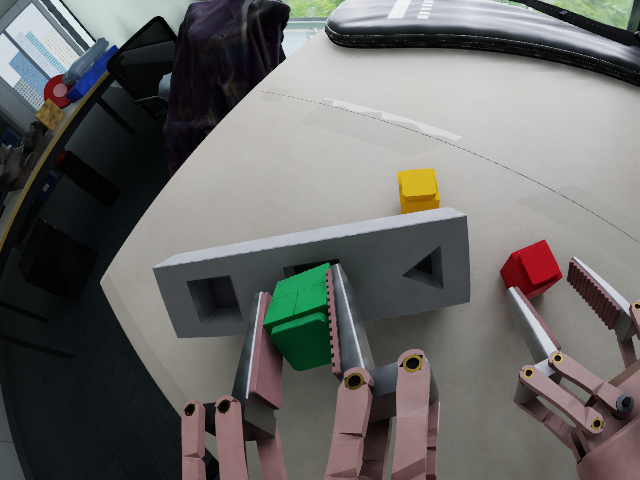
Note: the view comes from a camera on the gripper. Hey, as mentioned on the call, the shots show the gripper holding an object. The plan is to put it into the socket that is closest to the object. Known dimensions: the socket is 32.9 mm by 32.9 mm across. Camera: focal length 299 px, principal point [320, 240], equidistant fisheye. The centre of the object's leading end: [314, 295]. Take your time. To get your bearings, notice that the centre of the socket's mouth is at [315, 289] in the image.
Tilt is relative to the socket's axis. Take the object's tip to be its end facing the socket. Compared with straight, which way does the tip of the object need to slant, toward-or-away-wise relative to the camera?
Away from the camera
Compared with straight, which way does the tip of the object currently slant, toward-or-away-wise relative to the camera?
Toward the camera
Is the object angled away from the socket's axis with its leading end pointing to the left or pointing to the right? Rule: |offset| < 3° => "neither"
Left
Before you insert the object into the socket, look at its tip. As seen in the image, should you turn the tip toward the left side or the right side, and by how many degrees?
The right side, 4 degrees
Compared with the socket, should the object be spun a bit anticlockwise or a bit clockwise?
clockwise
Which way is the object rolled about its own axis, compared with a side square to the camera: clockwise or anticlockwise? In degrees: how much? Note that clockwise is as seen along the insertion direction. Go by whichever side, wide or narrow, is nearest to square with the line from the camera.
32° anticlockwise
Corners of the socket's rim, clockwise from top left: [282, 267], [338, 258], [347, 310], [294, 316]
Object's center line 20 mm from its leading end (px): [312, 316]
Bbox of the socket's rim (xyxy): [282, 258, 347, 316]
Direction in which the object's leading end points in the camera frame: [0.06, -0.39, 0.92]
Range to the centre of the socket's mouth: 17.6 cm
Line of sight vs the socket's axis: 24°
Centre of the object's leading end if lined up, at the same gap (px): [314, 294]
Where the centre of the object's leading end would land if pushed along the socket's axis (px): [316, 289]
